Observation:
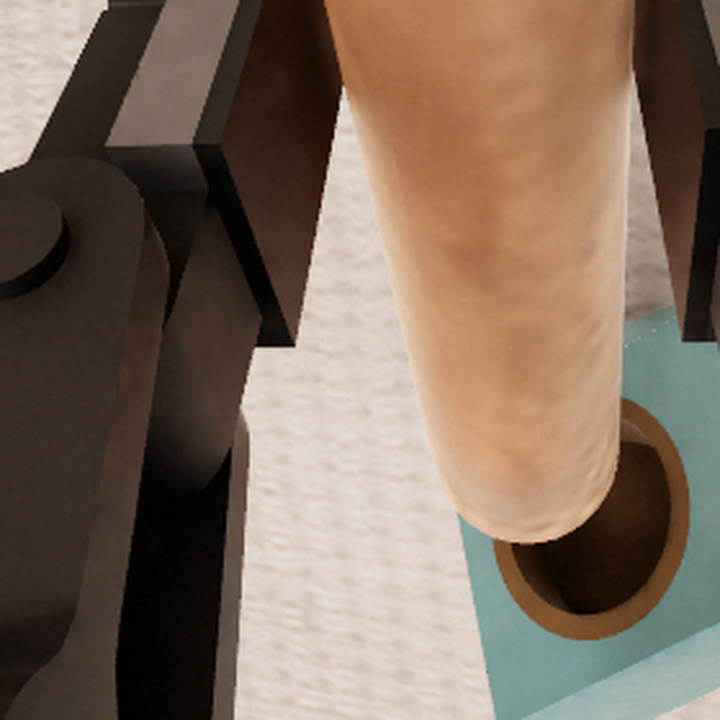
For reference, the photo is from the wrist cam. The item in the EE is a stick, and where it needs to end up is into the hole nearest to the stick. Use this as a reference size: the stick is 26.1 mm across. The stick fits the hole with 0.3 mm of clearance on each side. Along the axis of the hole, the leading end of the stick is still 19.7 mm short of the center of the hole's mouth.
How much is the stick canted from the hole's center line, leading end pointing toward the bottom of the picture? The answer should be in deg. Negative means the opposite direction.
+18
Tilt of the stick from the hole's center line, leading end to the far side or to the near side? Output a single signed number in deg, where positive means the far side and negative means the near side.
+19
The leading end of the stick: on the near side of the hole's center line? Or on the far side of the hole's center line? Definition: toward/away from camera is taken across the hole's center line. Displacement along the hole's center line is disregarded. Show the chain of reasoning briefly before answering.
Leading end at (524, 440), hole at (586, 506)
Gap along the axis ≈ 19.7 mm
Pushed straight in, it lands at (585, 487)
Its miss has a component of 9.8 px to the far side
Scale that way ≈ 6.28 px/mm
Offset = 9.8 / 6.28 = 1.6 mm
Final answer: far side
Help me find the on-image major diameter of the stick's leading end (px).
197
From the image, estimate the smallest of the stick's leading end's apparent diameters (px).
186
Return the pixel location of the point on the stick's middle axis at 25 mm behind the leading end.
(515, 348)
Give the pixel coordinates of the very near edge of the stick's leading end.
(599, 509)
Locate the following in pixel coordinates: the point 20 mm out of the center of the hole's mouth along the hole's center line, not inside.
(523, 459)
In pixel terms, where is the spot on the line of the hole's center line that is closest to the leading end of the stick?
(524, 459)
